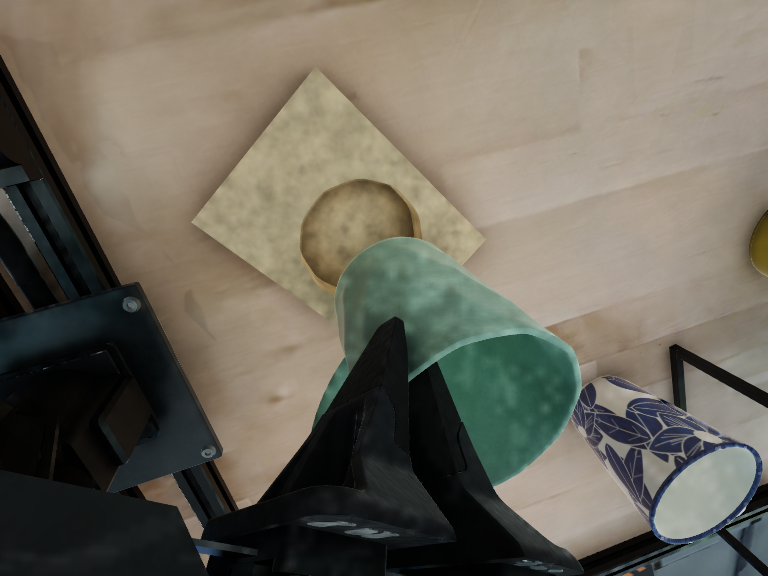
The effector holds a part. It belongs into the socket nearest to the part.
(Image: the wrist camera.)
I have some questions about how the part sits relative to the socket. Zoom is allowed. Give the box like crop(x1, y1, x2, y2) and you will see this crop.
crop(140, 120, 520, 500)
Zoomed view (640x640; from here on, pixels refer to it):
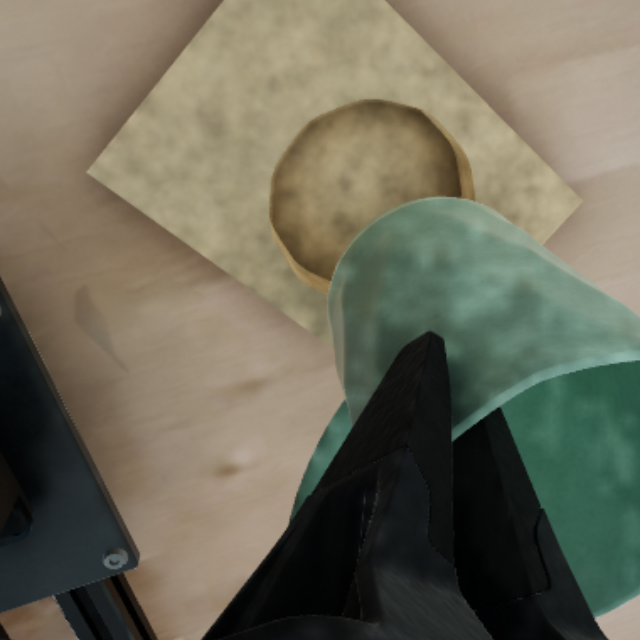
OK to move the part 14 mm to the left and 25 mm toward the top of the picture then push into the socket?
Not yet. Tilt the part's rear end 4° to the left and 9° toward the top of the picture, pivoting on its leading end. Then make that move, and push it straight in.
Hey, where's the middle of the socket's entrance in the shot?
(375, 207)
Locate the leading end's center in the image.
(427, 290)
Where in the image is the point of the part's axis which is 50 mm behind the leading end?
(483, 378)
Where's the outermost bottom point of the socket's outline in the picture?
(377, 304)
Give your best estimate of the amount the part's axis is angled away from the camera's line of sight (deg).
35°
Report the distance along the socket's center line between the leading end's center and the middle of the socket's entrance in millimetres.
20 mm
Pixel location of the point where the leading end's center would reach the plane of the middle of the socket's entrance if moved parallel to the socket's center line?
(414, 271)
